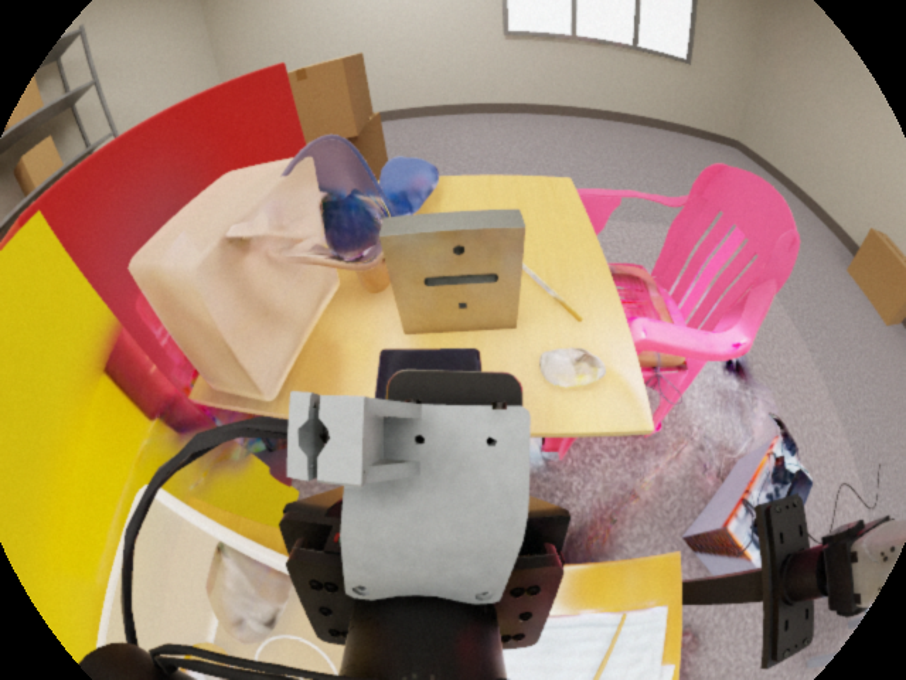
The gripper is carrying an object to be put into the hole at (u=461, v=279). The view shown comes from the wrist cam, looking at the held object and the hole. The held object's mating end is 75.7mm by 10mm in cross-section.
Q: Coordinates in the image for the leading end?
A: (429, 350)
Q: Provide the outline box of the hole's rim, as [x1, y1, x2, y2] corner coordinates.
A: [424, 273, 498, 286]
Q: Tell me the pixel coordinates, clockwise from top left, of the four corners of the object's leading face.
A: (381, 347), (478, 346), (477, 353), (382, 354)
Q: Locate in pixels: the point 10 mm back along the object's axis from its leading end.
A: (429, 361)
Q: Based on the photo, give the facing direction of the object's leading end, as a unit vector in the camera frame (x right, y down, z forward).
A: [-0.03, -0.77, 0.63]
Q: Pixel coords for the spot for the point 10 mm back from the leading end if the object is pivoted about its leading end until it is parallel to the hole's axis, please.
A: (429, 361)
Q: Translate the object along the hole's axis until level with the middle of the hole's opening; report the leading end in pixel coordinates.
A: (434, 257)
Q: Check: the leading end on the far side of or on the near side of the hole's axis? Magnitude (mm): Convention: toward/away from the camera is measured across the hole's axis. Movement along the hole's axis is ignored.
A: 29.3 mm to the near side
